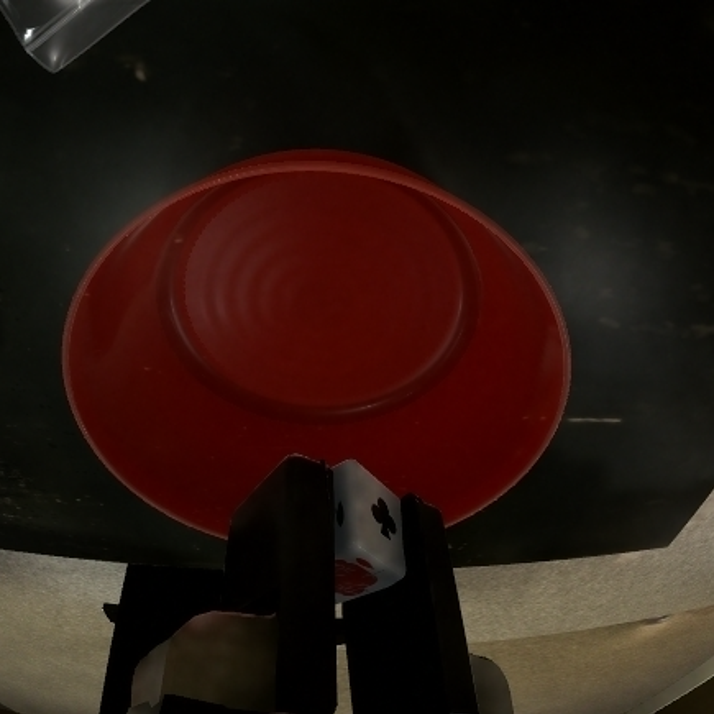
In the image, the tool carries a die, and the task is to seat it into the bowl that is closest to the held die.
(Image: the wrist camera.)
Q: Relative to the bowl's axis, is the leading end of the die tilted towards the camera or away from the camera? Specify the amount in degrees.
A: 0°

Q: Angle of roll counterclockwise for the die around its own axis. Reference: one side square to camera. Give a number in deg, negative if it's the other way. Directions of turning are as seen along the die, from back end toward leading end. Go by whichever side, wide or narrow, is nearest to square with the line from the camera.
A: 36

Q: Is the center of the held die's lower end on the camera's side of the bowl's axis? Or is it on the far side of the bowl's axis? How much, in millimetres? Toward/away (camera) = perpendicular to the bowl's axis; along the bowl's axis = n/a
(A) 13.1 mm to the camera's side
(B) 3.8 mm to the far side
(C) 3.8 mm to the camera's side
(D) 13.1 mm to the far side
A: A

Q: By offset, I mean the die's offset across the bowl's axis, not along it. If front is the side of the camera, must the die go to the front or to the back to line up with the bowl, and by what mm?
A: To the back, 13.1 mm.

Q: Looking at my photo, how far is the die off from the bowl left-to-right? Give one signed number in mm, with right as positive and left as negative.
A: +5.5 mm

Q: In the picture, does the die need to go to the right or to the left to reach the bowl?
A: It needs to go to the left.

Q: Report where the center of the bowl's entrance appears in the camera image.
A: [313, 421]

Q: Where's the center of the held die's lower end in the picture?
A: [341, 495]

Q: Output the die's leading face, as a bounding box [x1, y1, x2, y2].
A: [275, 453, 405, 530]

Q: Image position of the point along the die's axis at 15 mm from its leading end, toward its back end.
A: [343, 573]

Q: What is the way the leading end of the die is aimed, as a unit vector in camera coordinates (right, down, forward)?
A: [-0.03, -0.68, 0.73]

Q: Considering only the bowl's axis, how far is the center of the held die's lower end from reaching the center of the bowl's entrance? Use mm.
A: 30.3 mm

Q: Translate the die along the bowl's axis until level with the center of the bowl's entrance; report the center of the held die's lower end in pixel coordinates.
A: [339, 378]
